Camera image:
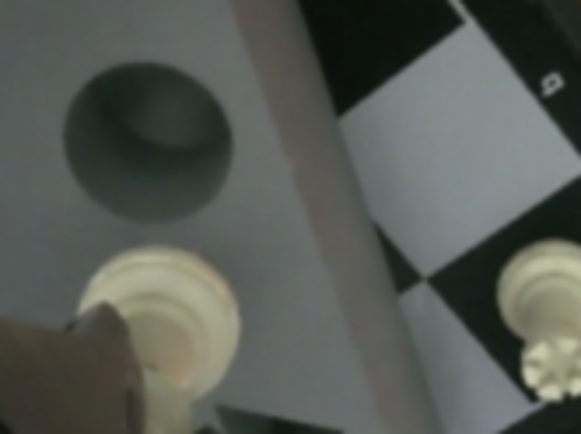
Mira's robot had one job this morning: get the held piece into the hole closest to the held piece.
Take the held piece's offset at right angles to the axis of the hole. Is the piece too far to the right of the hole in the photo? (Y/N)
Y
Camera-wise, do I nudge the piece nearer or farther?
nearer
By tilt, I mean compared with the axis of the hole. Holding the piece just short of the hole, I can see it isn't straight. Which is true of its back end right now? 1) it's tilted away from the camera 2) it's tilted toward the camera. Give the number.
2
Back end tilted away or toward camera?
toward
